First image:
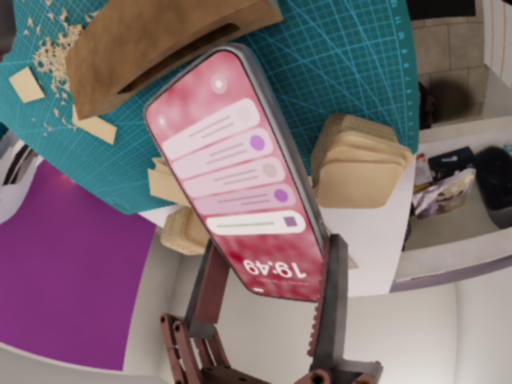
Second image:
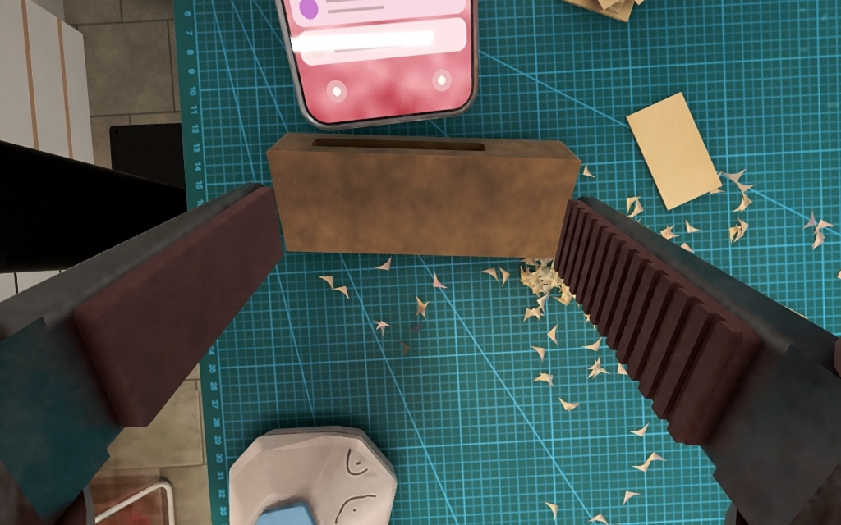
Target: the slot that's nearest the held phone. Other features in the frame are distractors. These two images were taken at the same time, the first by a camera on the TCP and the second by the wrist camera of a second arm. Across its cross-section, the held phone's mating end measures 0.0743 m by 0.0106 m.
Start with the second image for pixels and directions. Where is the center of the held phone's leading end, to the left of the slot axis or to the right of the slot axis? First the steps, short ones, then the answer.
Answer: Leading end at x=392, y=122, slot at x=399, y=144
Gap along the axis ≈ 8.6 mm
Pushed straight in, it lands at x=393, y=142
Its miss has a component of 6.3 px to the left
Scale that way ≈ 2.27 px/mm
Offset = 6.3 / 2.27 = 2.8 mm
=> left

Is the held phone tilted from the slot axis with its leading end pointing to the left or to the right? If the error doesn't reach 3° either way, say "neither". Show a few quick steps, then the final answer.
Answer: Leading end at x=392, y=122
30 mm back along its center line: x=383, y=42
If it were straight, that would be at x=391, y=42
The difference has a component of 8.1 px to the left
At about 2.58 px/mm, that's 8.1 / 2.58 = 3.1 mm
Its back end leans asin(3.1 / 30) = 6° that way, so its leading end points to the right
=> right

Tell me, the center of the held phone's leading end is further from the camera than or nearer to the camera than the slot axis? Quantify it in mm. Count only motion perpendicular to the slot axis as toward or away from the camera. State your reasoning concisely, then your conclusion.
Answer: The second image: leading end at x=392, y=122, slot at x=399, y=144
The first image: leading end at x=179, y=75, slot at x=167, y=62
Let g be the gap along the axis, d the offset away from the second image's camera, and s the offset to the right in the second image
s ≈ -2.8 mm
In the second image it looks 9.0 mm out along the axis: 0.96 g + 0.29 d = 9.0
In the first image it looks 3.8 mm across the axis (right is positive): 0.67 d - 0.74 s = 3.8
Solving: g = 8.6 mm, d = 2.6 mm
=> 2.6 mm further

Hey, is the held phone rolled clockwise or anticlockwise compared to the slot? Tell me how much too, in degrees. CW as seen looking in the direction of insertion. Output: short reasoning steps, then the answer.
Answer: Across its leading end, its midline runs from x=319, y=130 to x=462, y=114
Matched to the slot, that would run from x=321, y=128 to x=465, y=116
So it's rolled about 10° anticlockwise
=> 10° anticlockwise

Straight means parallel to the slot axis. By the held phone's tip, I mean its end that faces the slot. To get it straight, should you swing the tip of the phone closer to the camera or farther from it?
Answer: farther

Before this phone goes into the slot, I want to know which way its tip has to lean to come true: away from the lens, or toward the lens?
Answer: Away from the lens

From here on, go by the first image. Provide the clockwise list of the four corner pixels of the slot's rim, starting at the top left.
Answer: x=115, y=94, x=230, y=21, x=243, y=28, x=130, y=92

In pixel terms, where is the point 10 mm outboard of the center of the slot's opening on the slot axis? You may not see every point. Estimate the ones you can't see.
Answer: x=172, y=80

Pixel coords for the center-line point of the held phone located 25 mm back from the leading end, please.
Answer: x=202, y=121

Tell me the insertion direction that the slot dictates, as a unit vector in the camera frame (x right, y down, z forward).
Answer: [-0.28, -0.90, -0.34]

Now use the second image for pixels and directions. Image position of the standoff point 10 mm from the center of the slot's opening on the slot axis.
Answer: x=399, y=120

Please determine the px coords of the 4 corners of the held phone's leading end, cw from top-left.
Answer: x=320, y=128, x=459, y=113, x=466, y=116, x=318, y=132

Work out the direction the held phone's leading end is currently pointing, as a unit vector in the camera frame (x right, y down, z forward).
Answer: [0.08, 0.87, 0.49]

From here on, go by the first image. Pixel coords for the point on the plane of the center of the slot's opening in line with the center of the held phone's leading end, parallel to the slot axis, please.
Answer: x=175, y=59
